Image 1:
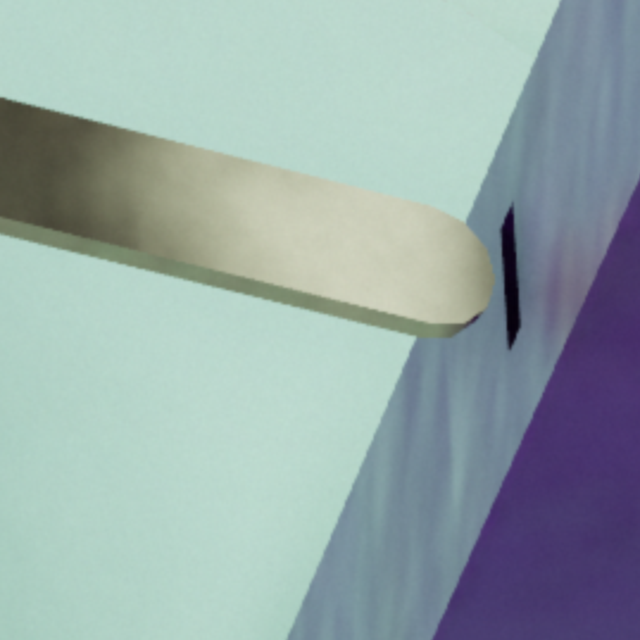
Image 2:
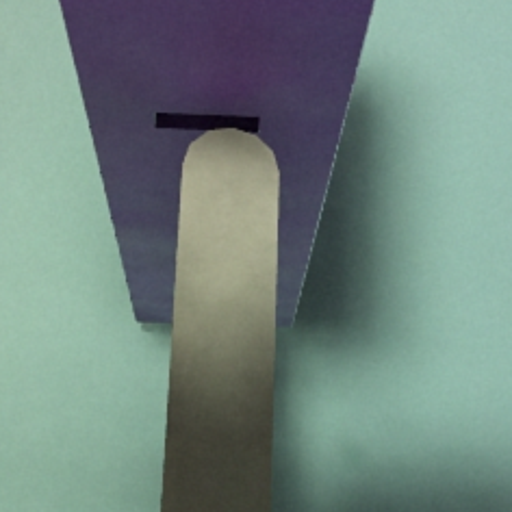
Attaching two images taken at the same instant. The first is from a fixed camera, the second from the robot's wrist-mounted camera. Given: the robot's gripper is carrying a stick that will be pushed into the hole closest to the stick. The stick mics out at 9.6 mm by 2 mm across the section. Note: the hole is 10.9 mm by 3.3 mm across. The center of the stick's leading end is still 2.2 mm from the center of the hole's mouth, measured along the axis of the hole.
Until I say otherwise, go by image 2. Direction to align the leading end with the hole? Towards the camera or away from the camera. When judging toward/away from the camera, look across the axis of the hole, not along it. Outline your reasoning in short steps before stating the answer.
Image 2: leading end at [231, 134], hole at [206, 122]
Image 1: leading end at [489, 287], hole at [510, 277]
Let g be the gap along the axis, d the offset away from image 2's camera, and s the offset to the right in image 2
s ≈ 2.6 mm
In image 2 it looks 1.0 mm out along the axis: 0.88 g + 0.47 d - 0.01 s = 1.0
In image 1 it looks 0.9 mm across the axis (down is positive): 0.61 d + 0.79 s = 0.9
Solving: g = 2.2 mm, d = -1.9 mm
Final answer: Away

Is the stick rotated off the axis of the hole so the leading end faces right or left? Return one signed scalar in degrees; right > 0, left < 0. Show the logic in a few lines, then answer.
Leading end at [231, 134]
30 mm back along its center line: [220, 406]
If it were straight, that would be at [224, 423]
The difference has a component of 5.2 px left
At about 10.61 px/mm, that's 5.2 / 10.61 = 0.5 mm
Its rear end leans asin(0.5 / 30) = 1° that way, so its leading end points right
Final answer: 1

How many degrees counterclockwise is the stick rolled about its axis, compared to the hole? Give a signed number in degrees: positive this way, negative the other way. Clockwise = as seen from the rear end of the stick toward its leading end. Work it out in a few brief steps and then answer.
Across its leading end, its midline runs from [199, 130] to [263, 137]
Matched to the hole, that would run from [199, 132] to [263, 135]
So it's rolled about 5° clockwise
Final answer: -5

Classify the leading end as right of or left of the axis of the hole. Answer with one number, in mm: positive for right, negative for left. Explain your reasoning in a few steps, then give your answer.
Leading end at [231, 134], hole at [206, 122]
Gap along the axis ≈ 2.2 mm
Pushed straight in, it lands at [232, 114]
Its miss has a component of 25.5 px right
Scale that way ≈ 9.73 px/mm
Offset = 25.5 / 9.73 = 2.6 mm
Final answer: 2.6

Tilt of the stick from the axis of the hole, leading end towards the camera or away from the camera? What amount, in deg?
Away, 10 degrees
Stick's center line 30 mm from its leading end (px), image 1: [87, 187]
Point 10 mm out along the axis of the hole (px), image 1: [370, 261]
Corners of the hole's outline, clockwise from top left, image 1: [512, 200], [520, 326], [508, 354], [500, 228]
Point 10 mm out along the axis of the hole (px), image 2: [203, 213]
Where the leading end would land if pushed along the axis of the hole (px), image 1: [519, 291]
